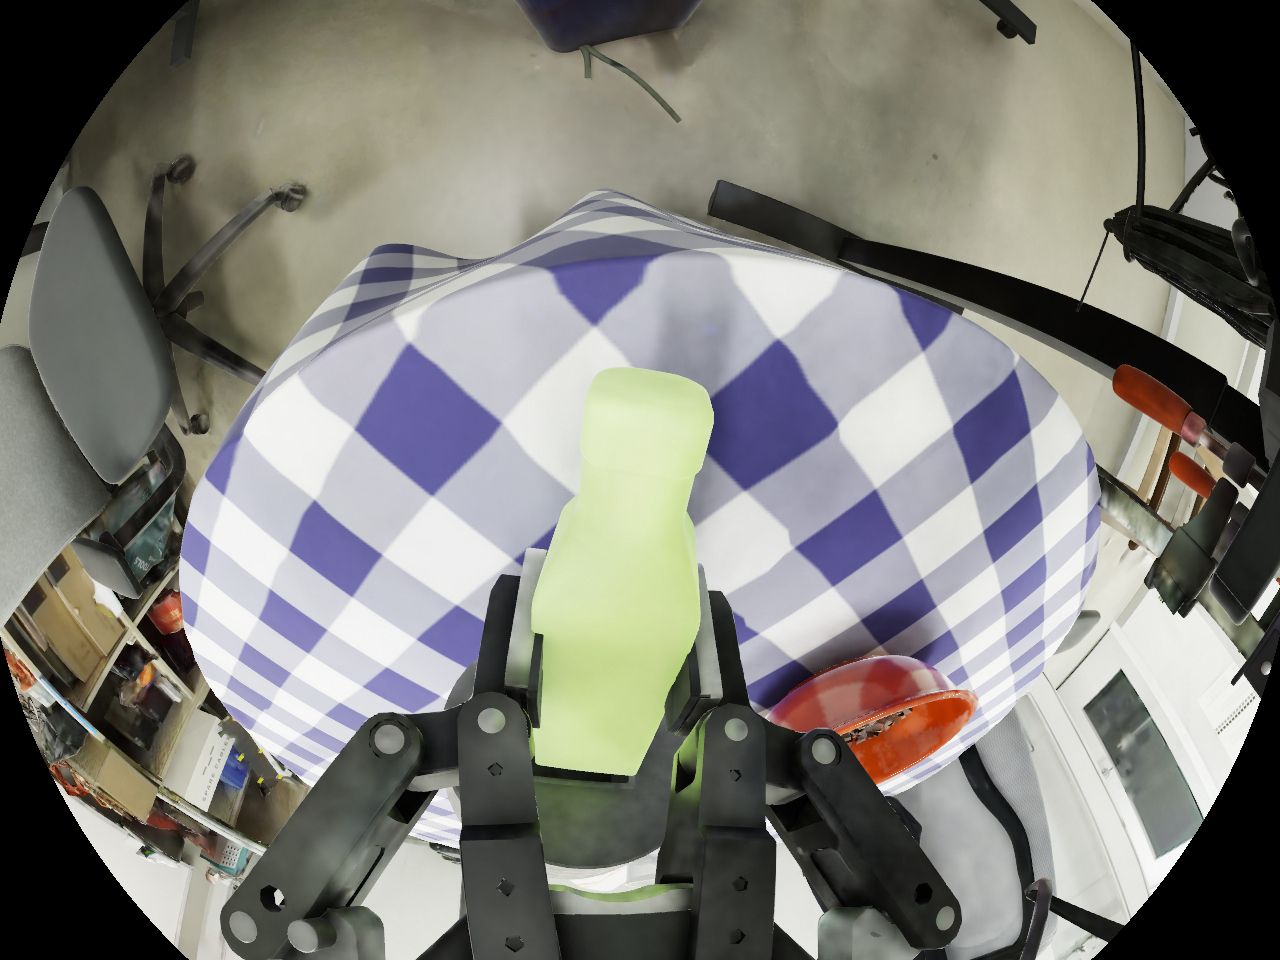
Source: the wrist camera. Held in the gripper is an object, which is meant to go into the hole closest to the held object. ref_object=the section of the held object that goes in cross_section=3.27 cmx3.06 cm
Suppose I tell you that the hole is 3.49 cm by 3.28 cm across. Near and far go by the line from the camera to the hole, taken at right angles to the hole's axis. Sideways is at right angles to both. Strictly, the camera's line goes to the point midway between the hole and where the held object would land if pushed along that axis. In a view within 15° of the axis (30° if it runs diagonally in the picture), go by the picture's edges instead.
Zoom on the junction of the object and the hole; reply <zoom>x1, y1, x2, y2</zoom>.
<zoom>400, 270, 890, 760</zoom>
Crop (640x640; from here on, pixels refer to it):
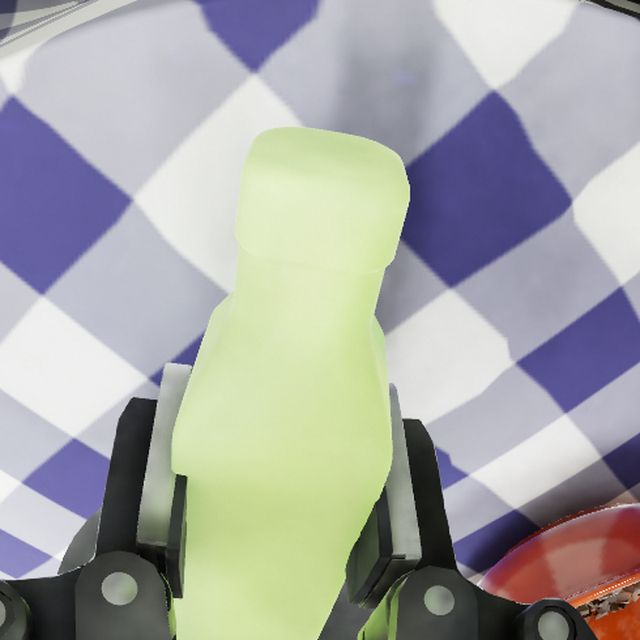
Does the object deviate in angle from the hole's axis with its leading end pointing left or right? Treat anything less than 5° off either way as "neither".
Right
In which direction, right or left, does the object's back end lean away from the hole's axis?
Left
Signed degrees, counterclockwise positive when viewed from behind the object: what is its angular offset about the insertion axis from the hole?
-5.7
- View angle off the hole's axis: 27.5°
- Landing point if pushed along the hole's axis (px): (241, 614)
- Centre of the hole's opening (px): (234, 611)
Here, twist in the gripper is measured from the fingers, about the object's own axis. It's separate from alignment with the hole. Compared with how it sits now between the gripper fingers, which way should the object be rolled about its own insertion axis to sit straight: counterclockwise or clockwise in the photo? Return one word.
counterclockwise
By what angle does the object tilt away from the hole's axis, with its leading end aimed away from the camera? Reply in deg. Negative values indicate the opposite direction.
3.8
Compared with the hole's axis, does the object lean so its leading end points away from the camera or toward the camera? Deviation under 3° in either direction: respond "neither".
Away
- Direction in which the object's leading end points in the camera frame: [-0.16, 0.84, 0.52]
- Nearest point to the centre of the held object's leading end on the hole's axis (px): (238, 603)
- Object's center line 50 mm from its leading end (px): (267, 497)
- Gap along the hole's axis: 5.7 mm
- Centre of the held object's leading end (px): (246, 606)
